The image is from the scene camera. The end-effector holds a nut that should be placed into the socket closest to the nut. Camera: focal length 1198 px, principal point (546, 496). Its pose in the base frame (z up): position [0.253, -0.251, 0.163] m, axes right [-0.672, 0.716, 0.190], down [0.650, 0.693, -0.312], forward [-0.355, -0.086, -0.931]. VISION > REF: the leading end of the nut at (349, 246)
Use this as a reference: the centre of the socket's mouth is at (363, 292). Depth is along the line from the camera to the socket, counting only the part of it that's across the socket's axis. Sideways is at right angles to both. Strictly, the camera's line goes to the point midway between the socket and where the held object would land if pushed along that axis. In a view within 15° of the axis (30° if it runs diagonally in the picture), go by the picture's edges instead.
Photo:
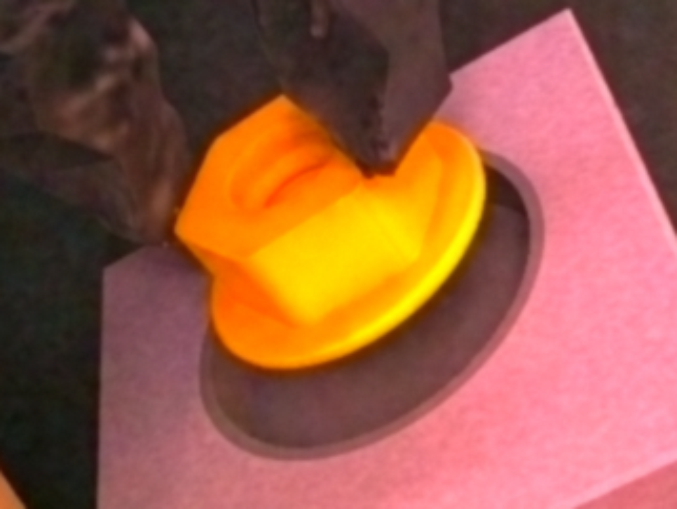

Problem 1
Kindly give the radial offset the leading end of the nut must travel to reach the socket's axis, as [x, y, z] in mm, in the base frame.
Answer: [2.9, 2.7, 1.2]
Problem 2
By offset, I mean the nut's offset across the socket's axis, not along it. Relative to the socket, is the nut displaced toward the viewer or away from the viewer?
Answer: Away from the viewer
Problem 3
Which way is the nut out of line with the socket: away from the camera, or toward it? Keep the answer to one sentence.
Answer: It is out of line away from the camera.
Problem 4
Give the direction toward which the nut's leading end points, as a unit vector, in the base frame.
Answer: [-0.21, 0.60, -0.77]
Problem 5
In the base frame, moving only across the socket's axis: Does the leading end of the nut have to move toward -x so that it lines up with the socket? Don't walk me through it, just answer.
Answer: No
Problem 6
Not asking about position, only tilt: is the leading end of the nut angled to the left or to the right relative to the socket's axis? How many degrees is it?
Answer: 0 deg
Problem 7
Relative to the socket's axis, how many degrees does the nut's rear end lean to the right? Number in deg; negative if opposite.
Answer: 0
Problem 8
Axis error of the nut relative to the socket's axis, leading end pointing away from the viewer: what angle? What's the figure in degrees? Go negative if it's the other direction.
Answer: -2
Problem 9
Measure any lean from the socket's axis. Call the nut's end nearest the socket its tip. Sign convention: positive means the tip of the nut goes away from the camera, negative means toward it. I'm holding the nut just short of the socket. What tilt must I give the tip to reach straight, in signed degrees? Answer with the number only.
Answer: 2
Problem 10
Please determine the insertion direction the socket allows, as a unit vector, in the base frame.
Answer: [-0.21, 0.58, -0.78]
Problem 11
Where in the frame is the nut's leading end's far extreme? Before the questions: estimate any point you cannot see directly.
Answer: (297, 184)
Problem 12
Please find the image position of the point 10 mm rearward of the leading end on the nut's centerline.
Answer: (296, 180)
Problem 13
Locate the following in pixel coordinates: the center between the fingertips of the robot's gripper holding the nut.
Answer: (283, 212)
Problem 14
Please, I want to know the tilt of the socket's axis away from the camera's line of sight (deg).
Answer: 54 deg
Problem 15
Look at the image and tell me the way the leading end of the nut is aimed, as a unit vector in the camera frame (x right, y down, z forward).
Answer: [0.42, 0.52, 0.74]
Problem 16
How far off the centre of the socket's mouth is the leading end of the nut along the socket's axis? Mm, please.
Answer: 3.2 mm
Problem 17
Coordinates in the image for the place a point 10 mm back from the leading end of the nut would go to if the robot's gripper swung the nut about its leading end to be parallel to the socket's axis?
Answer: (297, 181)
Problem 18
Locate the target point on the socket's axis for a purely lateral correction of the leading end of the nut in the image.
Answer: (347, 273)
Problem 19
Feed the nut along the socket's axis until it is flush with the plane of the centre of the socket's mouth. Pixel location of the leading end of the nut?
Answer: (364, 265)
